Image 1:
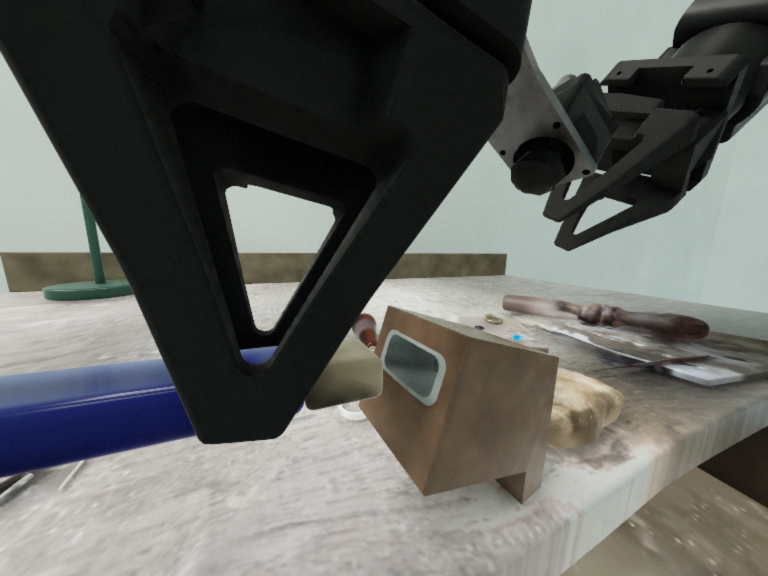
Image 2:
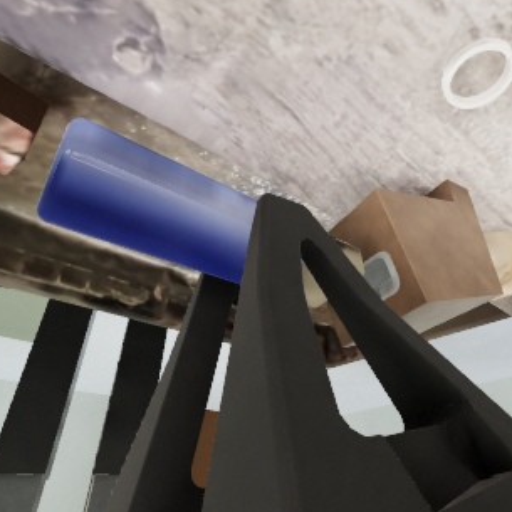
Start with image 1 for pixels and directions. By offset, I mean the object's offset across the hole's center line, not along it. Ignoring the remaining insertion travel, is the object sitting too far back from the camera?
Yes.

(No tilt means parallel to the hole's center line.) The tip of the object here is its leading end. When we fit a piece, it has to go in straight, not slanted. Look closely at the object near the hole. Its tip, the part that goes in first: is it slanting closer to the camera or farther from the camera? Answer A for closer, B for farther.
A

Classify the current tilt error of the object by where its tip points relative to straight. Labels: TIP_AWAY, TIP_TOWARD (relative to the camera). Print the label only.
TIP_TOWARD

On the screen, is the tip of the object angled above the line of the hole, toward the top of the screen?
Yes

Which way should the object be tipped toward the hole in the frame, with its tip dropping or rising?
dropping

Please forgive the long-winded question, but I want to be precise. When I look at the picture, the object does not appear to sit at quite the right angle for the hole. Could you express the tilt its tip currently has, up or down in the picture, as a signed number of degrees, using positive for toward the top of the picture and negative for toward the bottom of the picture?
+13°

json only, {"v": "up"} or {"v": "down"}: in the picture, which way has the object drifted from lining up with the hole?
{"v": "down"}

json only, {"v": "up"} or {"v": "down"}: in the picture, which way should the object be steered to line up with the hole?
{"v": "up"}

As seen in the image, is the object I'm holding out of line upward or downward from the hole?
downward
